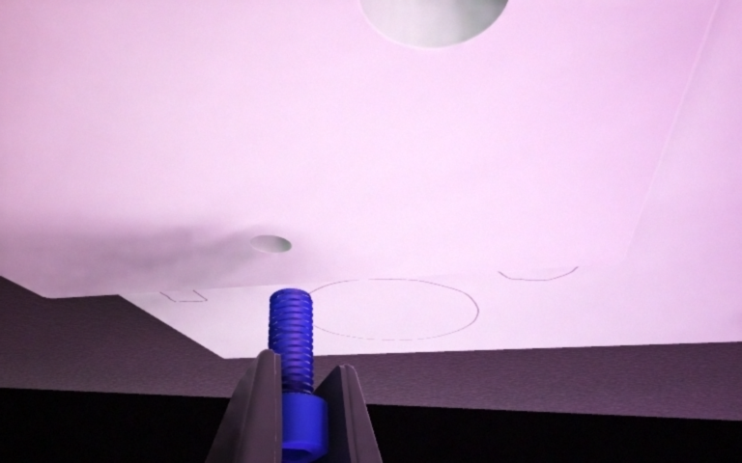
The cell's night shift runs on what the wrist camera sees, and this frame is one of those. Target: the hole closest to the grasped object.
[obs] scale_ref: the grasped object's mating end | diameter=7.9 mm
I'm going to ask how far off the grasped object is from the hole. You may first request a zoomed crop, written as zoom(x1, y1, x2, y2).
zoom(100, 50, 490, 440)
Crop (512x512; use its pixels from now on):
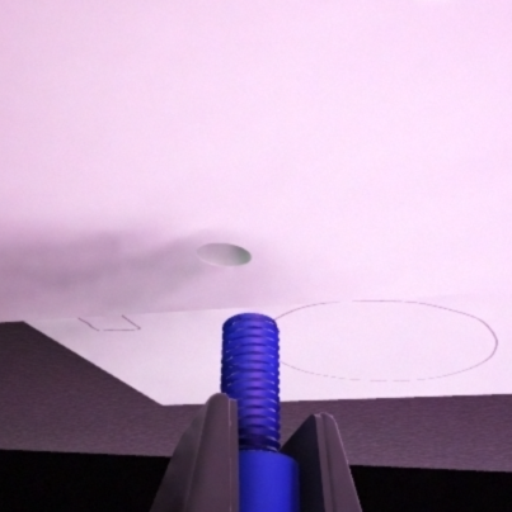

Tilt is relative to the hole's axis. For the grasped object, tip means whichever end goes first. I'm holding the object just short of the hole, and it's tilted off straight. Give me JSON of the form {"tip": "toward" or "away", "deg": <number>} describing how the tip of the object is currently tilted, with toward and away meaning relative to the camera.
{"tip": "away", "deg": 9}

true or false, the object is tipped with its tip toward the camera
false

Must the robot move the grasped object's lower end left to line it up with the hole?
Yes

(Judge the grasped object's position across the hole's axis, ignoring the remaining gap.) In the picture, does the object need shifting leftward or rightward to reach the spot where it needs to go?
It needs shifting leftward.

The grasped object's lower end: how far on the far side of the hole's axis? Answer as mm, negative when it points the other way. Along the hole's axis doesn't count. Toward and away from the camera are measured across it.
-14.0

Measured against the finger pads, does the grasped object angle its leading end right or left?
Left
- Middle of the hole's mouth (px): [223, 255]
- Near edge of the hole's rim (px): [224, 244]
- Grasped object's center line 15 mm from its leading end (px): [249, 429]
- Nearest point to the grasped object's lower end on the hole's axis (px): [211, 355]
